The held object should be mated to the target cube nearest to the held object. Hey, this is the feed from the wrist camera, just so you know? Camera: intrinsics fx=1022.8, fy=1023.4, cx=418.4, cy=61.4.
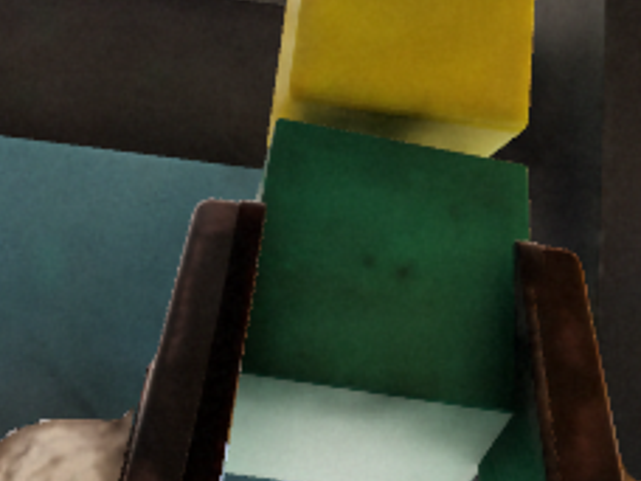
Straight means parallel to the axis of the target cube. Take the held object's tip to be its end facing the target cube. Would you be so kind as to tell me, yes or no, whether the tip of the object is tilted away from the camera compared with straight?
Yes
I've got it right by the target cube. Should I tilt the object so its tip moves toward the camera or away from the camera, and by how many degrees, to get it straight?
Tip toward the camera, 22°
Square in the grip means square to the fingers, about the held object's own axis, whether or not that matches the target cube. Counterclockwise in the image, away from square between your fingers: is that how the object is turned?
No
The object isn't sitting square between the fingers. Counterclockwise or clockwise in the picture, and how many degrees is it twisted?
Clockwise, 4°
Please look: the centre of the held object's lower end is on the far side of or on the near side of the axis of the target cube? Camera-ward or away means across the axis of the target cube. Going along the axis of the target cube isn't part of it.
near side
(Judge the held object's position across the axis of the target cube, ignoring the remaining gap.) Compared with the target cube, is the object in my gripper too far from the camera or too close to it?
It's too close to the camera.
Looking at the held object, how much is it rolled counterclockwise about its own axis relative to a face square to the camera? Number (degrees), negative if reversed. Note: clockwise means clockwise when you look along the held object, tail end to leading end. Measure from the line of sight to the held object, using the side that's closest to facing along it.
-10
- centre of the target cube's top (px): (386, 146)
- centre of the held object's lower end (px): (377, 206)
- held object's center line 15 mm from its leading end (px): (367, 319)
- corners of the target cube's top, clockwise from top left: (286, 101), (528, 134), (464, 181), (265, 155)
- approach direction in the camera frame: [0.08, -0.94, 0.32]
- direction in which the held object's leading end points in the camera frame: [0.05, -0.76, 0.65]
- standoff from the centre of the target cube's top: 8.9 mm
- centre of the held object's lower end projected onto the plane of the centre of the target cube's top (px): (383, 136)
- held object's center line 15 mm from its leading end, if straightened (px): (365, 332)
